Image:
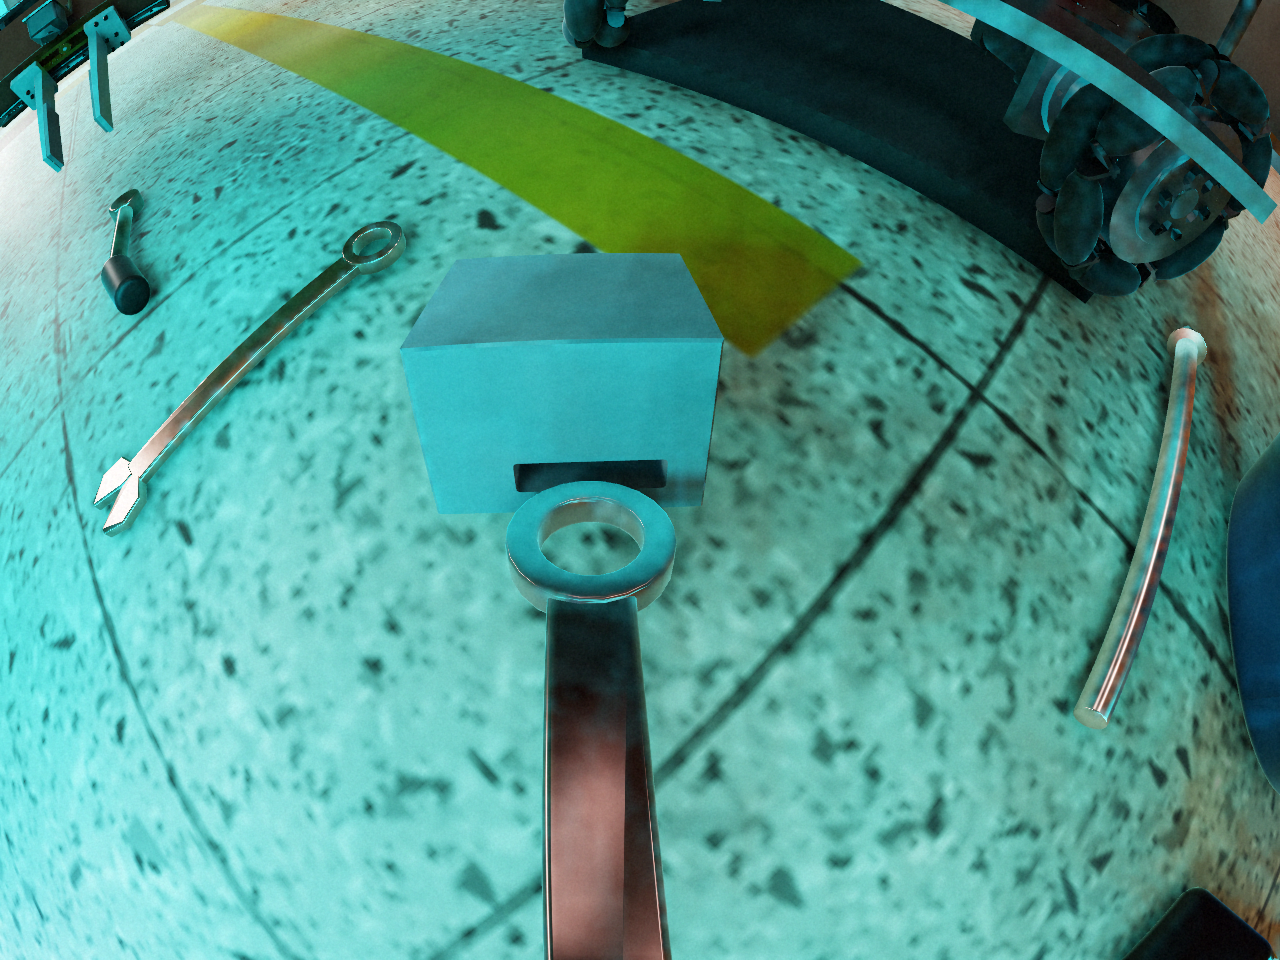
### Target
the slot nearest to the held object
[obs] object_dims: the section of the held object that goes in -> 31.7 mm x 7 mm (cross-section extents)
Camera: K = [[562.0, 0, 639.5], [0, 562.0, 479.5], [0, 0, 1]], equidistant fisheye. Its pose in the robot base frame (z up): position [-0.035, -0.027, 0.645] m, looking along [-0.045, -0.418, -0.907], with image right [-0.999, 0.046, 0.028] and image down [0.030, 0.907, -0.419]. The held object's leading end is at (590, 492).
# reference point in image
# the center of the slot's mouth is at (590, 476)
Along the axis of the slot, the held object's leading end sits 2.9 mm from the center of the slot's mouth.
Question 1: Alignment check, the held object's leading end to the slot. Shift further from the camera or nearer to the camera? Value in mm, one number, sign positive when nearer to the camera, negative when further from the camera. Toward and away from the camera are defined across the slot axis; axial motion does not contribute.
2
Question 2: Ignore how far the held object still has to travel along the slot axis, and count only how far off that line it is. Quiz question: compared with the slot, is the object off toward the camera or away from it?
Away from it
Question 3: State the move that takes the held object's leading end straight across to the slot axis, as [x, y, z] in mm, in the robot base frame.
[-0.3, -0.9, 1.8]
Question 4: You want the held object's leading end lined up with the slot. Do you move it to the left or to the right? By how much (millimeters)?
0 mm
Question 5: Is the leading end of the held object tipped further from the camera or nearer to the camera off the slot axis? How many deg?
0 degrees
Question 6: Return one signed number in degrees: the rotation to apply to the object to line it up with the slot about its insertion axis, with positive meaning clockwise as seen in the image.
-2
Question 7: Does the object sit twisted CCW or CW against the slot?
It sits twisted 2° CW.
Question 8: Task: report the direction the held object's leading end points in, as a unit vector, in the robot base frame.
[0.02, -0.90, -0.44]
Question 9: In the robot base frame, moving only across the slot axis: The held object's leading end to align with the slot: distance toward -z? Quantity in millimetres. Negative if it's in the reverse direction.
-2
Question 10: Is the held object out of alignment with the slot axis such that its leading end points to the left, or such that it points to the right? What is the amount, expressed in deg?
Right, 1 degree
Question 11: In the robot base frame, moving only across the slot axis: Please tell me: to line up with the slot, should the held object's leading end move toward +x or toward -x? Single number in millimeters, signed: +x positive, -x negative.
0
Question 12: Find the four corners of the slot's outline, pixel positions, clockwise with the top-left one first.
(512, 464), (668, 459), (665, 487), (516, 492)
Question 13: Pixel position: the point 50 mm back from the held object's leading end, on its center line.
(594, 708)
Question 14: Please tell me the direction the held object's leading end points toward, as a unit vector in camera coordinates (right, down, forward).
[-0.08, -0.63, 0.77]
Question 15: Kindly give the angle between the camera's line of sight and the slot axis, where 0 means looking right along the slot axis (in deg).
39 degrees
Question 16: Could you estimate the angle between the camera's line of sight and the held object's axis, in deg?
40 degrees
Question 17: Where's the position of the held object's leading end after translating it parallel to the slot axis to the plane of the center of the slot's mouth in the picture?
(589, 483)
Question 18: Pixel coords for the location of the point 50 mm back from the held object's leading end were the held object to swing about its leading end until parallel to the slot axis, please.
(599, 709)
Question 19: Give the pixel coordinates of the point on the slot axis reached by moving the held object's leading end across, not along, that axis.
(591, 484)
